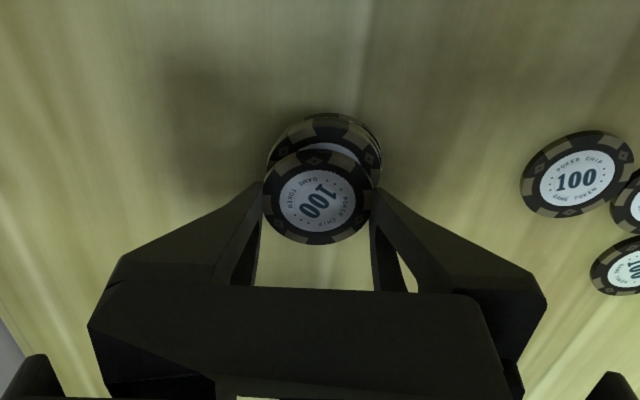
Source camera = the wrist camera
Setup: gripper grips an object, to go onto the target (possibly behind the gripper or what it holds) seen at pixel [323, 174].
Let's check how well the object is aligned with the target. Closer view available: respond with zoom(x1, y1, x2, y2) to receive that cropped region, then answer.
zoom(210, 50, 420, 260)
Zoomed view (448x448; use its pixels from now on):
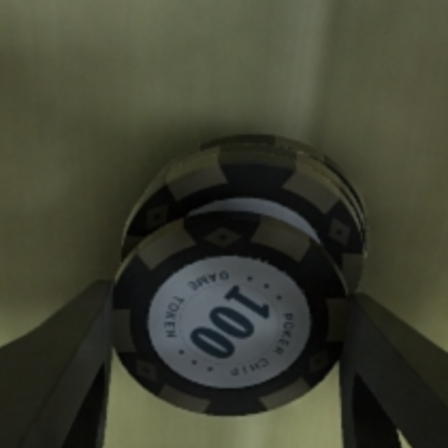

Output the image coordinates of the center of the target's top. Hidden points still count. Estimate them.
(242, 266)

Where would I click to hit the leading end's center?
(229, 314)

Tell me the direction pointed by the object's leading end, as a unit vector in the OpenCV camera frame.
[-0.01, -0.58, 0.81]

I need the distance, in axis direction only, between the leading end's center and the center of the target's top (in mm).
3

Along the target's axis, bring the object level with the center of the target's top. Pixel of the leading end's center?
(229, 303)

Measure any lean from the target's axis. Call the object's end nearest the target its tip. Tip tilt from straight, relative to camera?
5° away from the camera.

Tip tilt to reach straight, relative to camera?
5° toward the camera.

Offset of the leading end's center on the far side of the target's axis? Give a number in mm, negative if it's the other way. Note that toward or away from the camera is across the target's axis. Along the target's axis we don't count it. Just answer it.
8

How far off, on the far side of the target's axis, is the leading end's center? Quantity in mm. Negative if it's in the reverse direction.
8

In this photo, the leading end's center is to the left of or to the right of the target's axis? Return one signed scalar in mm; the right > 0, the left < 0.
-2

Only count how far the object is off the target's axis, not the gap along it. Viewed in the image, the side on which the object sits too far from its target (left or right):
Left
